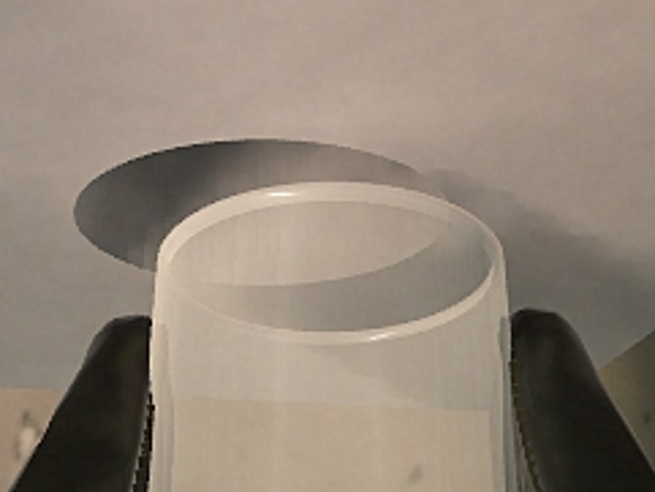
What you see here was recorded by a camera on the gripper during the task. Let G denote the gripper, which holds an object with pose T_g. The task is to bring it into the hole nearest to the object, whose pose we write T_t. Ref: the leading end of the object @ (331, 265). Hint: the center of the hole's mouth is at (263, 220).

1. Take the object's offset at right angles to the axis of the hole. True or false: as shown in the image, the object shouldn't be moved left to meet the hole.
False
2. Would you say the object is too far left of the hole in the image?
No
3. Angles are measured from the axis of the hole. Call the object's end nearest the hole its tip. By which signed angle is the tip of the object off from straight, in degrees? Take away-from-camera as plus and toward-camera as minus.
+5°
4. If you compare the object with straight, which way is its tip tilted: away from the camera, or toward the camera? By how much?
Away from the camera, 5 degrees
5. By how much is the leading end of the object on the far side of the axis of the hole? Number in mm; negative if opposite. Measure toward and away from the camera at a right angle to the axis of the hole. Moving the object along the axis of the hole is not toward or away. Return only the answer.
-1
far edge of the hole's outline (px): (266, 285)
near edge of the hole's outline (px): (259, 139)
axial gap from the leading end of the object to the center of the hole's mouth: 4 mm
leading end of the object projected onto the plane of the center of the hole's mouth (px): (330, 216)
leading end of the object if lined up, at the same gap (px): (262, 269)
